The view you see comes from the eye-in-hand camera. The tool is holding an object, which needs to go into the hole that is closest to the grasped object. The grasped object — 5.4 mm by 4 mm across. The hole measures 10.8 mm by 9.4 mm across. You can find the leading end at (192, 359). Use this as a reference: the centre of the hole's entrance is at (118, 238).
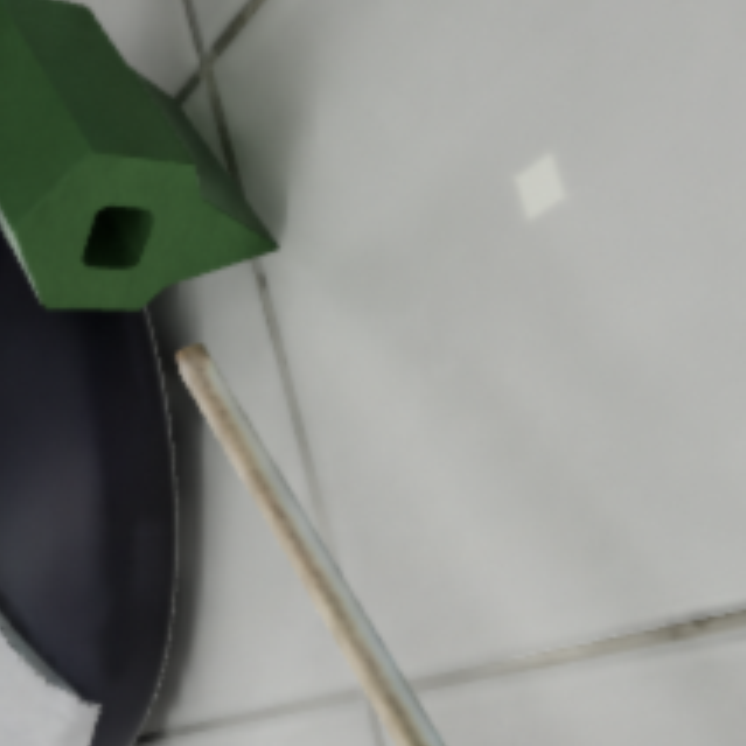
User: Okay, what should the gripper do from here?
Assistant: Roll the object 27° clockwise, as seen from its tail end. Then guide it straight in.

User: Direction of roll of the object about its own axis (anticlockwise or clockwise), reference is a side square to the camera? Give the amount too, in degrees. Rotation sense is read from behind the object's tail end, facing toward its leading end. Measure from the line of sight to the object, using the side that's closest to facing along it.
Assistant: Can't tell exactly from this view: probably between 39° clockwise and 10° clockwise. I'd look again from closer, or from another side.

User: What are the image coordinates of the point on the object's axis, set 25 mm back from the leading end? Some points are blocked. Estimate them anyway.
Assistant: (274, 498)

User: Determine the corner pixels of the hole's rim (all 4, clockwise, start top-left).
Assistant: (98, 204), (158, 209), (137, 269), (78, 267)

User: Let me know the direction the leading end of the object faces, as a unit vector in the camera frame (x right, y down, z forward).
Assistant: [-0.48, -0.75, 0.46]

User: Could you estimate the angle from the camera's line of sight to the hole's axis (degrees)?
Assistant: 44

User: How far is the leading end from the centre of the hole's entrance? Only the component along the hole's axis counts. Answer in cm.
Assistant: 2.5 cm

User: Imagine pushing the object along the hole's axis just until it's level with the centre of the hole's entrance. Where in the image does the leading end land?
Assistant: (120, 239)
